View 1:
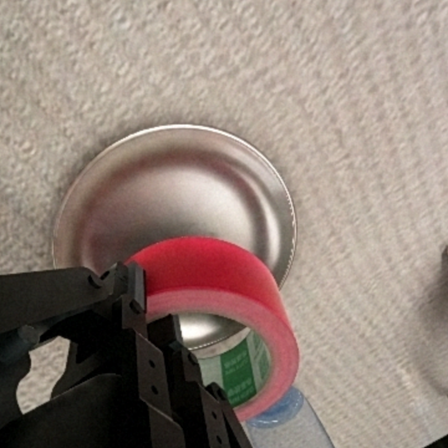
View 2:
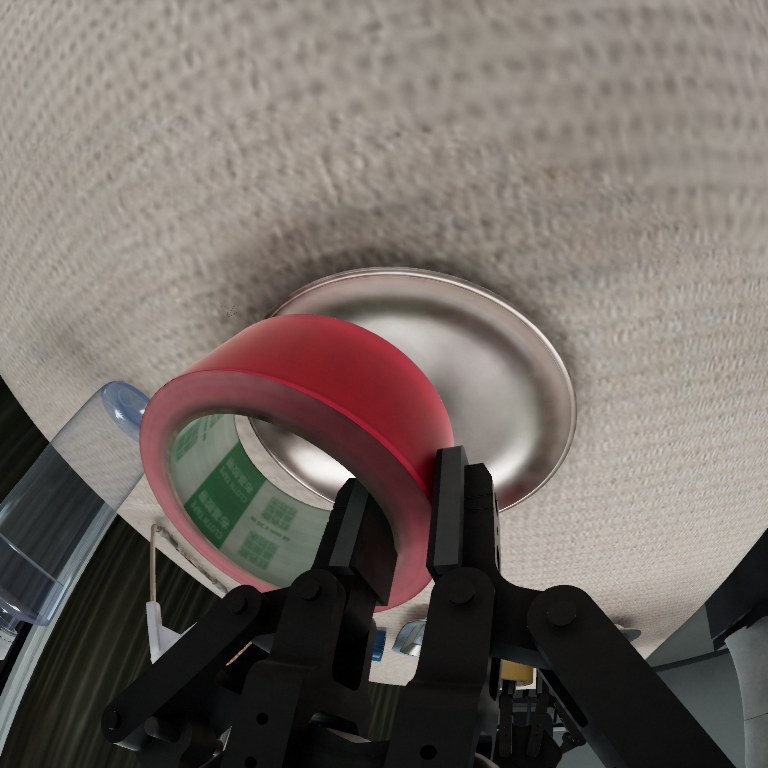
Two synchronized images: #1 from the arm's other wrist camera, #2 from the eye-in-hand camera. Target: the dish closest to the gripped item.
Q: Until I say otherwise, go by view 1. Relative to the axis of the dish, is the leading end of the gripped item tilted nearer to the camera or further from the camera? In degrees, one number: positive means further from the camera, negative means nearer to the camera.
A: -2
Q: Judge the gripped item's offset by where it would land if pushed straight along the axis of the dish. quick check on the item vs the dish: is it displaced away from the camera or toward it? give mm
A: away from the camera, 29 mm
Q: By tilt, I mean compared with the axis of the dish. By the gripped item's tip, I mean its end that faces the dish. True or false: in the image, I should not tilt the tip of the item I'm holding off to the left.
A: False
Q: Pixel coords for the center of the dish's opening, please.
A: (180, 260)
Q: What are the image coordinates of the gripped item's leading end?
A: (192, 315)
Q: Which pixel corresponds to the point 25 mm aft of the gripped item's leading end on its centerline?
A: (193, 345)
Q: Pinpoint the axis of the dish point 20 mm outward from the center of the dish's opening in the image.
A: (186, 277)
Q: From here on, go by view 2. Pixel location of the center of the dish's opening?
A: (400, 435)
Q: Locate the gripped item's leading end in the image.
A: (318, 442)
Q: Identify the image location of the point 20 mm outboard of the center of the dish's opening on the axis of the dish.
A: (391, 473)
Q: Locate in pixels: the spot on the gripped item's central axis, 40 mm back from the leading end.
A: (274, 515)
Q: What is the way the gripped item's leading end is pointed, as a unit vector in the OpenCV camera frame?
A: [0.21, -0.45, 0.87]
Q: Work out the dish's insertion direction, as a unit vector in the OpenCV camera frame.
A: [0.19, -0.61, 0.77]
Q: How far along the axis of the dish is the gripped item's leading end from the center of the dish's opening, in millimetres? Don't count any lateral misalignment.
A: 14 mm
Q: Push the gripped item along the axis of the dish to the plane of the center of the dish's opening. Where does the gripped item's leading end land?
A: (329, 417)
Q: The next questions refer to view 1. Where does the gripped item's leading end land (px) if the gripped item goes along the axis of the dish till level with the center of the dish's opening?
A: (188, 302)
